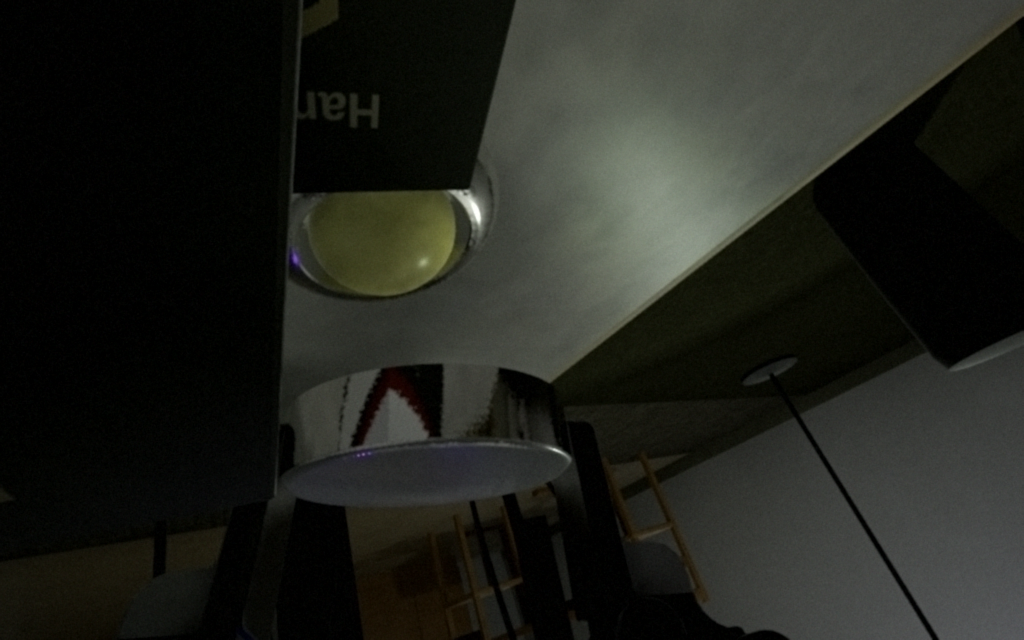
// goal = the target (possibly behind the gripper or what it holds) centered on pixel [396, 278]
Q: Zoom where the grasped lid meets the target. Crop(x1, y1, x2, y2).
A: crop(230, 110, 660, 540)
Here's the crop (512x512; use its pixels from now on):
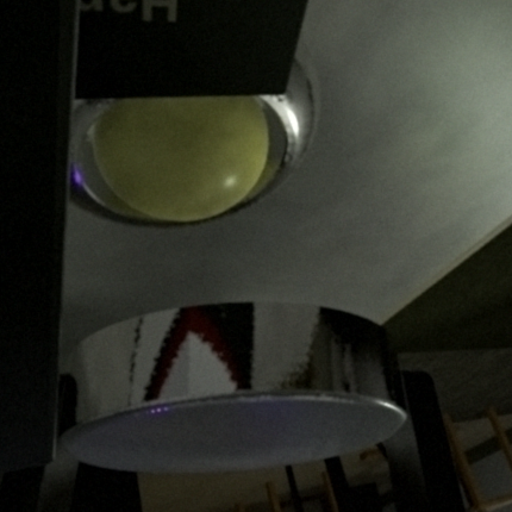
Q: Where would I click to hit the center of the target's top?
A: [197, 200]
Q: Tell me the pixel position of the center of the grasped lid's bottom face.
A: [239, 366]
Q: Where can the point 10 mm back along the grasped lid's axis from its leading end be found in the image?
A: [240, 416]
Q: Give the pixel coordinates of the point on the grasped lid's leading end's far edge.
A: [249, 406]
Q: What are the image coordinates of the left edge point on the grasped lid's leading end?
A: [75, 379]
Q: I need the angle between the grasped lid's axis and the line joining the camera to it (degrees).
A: 72
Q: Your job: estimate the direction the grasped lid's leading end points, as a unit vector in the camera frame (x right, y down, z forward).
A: [-0.10, -0.87, 0.47]
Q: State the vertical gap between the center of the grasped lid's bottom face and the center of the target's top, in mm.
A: 42.8
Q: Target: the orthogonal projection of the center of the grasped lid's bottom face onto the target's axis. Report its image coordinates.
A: [237, 367]
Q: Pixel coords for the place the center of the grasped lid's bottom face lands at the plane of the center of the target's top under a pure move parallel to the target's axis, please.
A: [198, 199]
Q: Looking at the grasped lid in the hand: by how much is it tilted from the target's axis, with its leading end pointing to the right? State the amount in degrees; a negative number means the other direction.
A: 11
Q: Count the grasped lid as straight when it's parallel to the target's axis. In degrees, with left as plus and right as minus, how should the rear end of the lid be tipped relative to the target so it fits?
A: -11°
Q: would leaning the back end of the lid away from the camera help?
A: no
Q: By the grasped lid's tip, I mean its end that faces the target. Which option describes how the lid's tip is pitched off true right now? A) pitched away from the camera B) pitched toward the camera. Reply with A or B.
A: B
